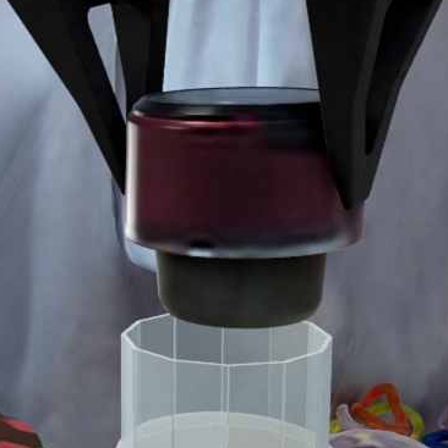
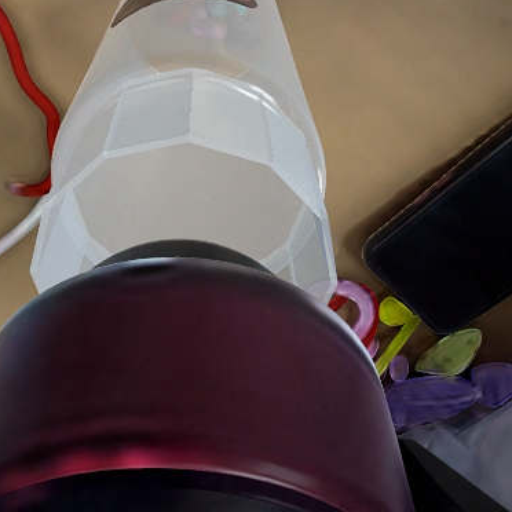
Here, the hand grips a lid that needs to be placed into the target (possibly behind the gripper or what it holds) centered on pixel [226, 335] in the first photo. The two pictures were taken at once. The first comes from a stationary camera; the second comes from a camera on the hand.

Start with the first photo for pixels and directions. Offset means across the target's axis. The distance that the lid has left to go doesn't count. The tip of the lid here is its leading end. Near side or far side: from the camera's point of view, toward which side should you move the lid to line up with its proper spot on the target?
Near side
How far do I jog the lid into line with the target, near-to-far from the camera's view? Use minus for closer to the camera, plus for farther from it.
-8 mm
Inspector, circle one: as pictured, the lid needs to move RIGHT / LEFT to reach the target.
Left
